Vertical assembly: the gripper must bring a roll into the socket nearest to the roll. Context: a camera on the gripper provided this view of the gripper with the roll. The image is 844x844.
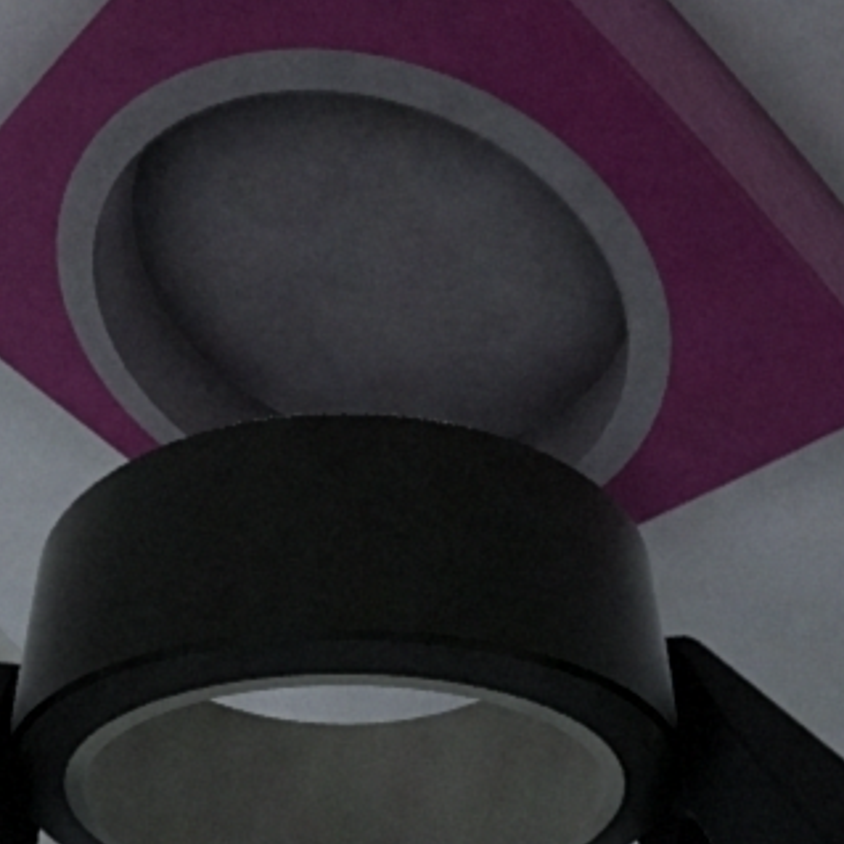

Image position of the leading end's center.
[345, 613]
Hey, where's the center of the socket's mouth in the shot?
[349, 332]
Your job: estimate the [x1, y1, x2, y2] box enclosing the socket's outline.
[92, 89, 628, 518]
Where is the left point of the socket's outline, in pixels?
[92, 245]
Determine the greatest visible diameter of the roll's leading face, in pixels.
612 px
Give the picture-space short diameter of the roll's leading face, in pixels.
342 px
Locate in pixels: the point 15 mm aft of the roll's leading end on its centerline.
[344, 776]
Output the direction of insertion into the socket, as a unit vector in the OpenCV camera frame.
[0.26, -0.67, 0.69]
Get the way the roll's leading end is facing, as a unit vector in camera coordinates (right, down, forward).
[0.02, -0.73, 0.69]
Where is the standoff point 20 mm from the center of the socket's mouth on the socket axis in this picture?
[292, 483]
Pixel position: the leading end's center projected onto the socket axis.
[263, 560]
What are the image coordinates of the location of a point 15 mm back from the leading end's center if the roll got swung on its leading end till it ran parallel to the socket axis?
[295, 767]
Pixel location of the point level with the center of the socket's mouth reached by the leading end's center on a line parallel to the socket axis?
[417, 382]
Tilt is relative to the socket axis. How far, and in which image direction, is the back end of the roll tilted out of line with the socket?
14.5° to the right
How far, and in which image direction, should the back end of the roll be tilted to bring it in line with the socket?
14.5° to the left
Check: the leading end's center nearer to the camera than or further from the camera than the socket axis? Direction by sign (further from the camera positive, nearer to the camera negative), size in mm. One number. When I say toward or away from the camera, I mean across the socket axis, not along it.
3
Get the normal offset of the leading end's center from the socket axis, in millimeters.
9 mm
